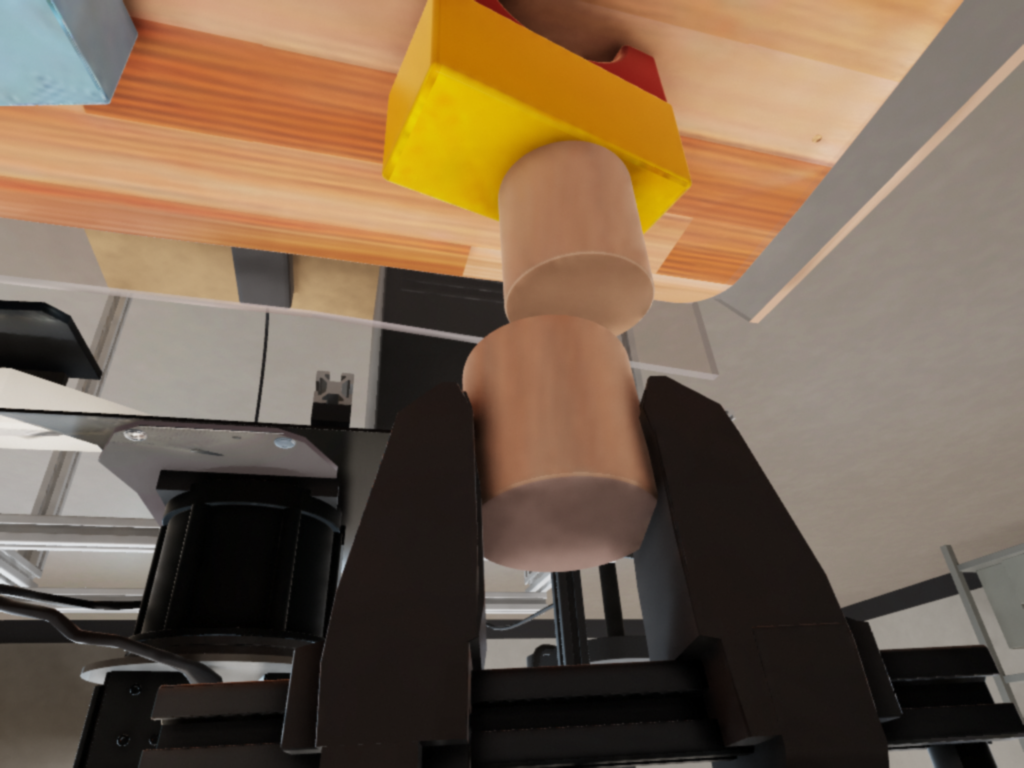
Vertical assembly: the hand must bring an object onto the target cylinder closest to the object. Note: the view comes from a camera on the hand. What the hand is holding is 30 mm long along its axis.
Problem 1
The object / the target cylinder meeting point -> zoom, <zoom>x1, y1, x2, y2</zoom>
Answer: <zoom>320, 110, 820, 610</zoom>
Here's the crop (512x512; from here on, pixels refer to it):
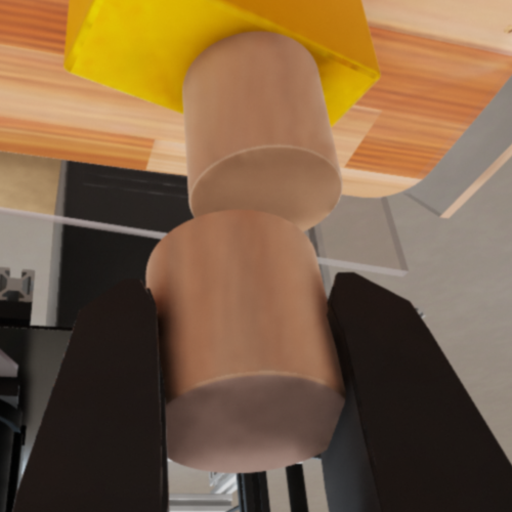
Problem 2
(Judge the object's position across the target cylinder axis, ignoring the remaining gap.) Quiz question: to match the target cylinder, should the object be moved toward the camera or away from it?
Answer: Away from it
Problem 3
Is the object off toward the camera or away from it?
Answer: toward
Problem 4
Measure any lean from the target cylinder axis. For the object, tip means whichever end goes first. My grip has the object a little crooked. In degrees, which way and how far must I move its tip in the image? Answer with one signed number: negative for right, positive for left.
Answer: -2°
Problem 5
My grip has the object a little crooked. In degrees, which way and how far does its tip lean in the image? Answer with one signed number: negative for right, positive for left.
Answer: 2°
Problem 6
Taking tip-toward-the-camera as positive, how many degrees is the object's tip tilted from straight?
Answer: -10 degrees
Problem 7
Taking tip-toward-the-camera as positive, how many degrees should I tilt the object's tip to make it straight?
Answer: 10 degrees
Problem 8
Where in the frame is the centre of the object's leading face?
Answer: (231, 270)
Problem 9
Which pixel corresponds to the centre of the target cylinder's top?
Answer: (265, 199)
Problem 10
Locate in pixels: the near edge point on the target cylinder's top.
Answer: (261, 146)
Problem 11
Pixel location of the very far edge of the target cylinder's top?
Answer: (268, 243)
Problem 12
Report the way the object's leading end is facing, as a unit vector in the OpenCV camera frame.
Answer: [-0.06, -0.75, 0.66]
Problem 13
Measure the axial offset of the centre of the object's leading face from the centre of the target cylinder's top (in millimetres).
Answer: 16
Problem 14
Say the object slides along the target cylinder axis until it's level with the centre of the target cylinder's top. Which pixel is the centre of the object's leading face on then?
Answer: (224, 197)
